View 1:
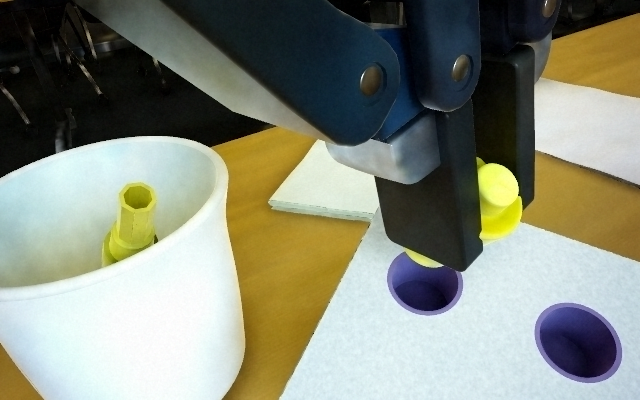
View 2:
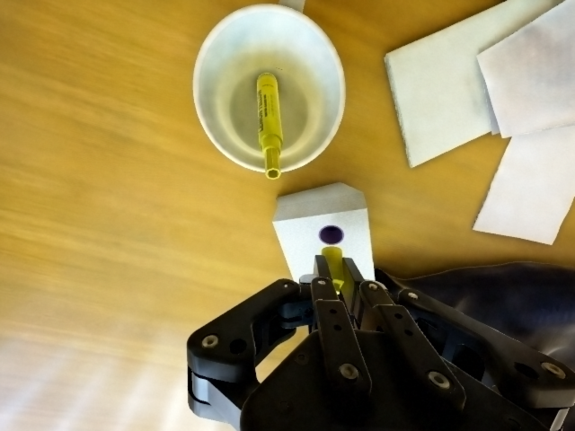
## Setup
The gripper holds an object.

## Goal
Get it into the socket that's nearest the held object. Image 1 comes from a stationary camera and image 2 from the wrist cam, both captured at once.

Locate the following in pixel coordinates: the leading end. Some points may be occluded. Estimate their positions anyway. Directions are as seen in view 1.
(428, 237)

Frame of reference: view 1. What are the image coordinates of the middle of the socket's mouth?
(424, 280)

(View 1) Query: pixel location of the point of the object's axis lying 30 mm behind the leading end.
(493, 187)

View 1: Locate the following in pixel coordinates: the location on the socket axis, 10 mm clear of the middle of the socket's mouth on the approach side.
(428, 263)

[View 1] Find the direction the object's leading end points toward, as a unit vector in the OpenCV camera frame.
[-0.24, 0.40, 0.88]

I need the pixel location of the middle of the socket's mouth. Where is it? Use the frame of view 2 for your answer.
(331, 235)

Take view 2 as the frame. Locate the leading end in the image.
(331, 251)

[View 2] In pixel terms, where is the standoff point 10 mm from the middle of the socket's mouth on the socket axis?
(331, 243)

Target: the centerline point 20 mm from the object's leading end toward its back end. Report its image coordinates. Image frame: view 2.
(332, 276)

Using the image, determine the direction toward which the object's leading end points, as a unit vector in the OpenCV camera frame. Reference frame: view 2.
[0.08, -0.80, 0.59]

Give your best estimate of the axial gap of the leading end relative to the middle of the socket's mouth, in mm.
22 mm

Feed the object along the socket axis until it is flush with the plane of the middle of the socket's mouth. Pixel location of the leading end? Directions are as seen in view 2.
(331, 233)

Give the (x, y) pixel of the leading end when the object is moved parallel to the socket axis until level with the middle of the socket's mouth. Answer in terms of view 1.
(419, 276)

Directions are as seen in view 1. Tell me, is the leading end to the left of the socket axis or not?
Yes

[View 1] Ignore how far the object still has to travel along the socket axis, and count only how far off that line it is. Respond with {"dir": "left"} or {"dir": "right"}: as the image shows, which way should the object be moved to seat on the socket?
{"dir": "right"}

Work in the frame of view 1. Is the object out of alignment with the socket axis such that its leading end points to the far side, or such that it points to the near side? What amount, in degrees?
Far side, 5 deg

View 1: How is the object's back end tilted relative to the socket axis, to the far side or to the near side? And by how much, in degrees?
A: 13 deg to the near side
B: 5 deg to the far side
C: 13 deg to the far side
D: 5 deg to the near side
D

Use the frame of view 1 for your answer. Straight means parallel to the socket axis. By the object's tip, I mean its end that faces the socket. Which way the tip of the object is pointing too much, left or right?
It points too much to the left.
